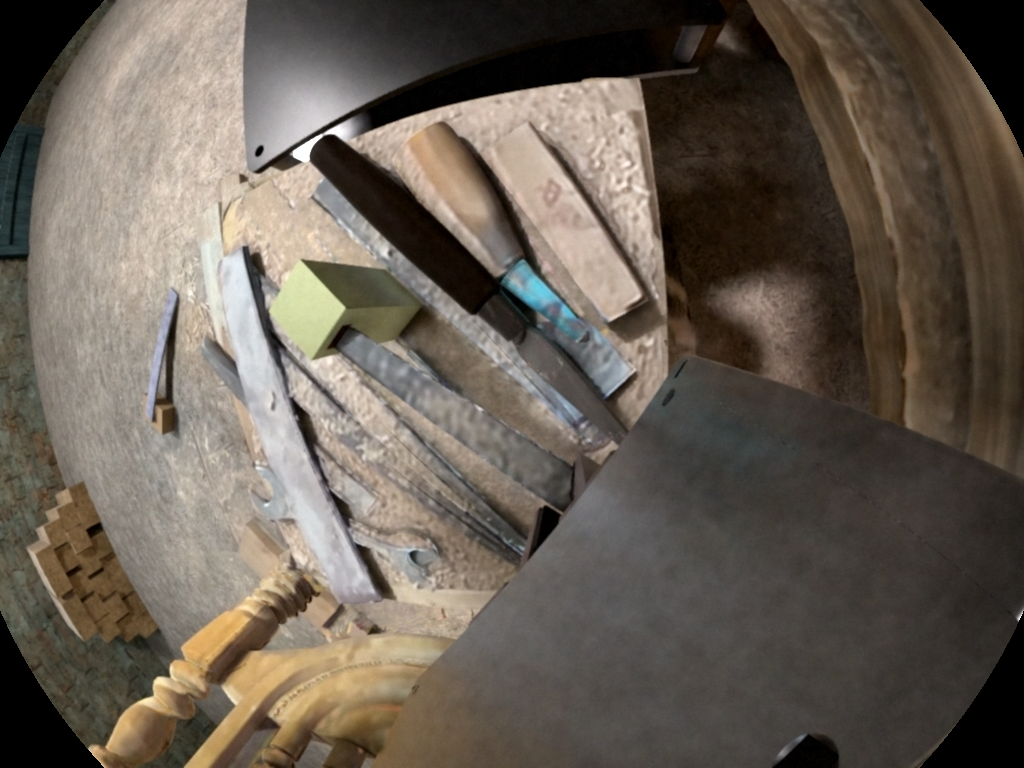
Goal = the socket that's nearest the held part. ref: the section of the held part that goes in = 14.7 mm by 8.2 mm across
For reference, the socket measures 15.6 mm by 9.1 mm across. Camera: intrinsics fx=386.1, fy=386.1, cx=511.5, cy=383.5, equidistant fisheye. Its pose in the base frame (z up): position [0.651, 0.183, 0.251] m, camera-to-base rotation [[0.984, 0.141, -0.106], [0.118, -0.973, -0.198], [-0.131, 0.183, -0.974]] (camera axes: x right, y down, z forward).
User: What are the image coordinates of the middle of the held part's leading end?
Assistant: (344, 337)
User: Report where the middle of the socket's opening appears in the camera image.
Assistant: (339, 336)
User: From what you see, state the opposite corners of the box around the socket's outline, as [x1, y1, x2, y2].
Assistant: [326, 324, 352, 349]
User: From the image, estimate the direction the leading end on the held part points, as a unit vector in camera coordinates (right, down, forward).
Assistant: [-0.84, -0.54, 0.05]
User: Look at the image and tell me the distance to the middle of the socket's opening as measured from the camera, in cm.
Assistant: 20.0 cm
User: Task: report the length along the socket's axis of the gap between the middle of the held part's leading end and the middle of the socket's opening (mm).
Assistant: 2.3
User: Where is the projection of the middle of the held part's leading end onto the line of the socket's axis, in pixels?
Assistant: (342, 339)
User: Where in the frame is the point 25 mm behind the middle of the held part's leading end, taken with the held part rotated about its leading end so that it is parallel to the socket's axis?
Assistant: (377, 371)
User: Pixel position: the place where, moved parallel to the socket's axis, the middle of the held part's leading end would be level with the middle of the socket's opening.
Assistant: (341, 334)
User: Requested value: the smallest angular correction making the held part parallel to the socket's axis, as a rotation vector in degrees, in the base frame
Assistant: [1, 2, -12]
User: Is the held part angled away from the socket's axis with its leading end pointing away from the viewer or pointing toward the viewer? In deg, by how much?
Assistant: 7° away
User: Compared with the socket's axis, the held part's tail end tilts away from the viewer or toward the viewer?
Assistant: Toward
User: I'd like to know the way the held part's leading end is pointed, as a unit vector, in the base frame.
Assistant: [-0.91, 0.41, -0.04]
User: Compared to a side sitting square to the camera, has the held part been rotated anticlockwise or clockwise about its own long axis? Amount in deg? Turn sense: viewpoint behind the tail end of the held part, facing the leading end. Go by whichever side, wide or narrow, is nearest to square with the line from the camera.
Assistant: 9° anticlockwise
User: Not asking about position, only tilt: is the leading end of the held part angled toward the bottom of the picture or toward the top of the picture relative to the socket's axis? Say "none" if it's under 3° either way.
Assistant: Down
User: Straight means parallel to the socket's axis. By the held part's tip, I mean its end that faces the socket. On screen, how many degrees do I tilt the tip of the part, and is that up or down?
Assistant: 10°, up
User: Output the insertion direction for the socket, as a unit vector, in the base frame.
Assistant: [-0.81, 0.59, 0.00]
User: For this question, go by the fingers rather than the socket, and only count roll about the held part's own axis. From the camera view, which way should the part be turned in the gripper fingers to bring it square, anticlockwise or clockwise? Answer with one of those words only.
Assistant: anticlockwise
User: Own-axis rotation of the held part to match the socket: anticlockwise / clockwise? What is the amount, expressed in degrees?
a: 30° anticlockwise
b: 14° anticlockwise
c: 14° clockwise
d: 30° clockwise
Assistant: b
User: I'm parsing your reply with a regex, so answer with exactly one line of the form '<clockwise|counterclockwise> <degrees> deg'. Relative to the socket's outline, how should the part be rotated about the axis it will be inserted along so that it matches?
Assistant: counterclockwise 14 deg
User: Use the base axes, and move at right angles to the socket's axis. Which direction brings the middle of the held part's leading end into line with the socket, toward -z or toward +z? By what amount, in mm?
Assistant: 0.2 mm +z
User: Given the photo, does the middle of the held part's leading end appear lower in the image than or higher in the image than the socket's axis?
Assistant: Higher
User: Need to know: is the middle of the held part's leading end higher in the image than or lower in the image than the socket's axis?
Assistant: Higher
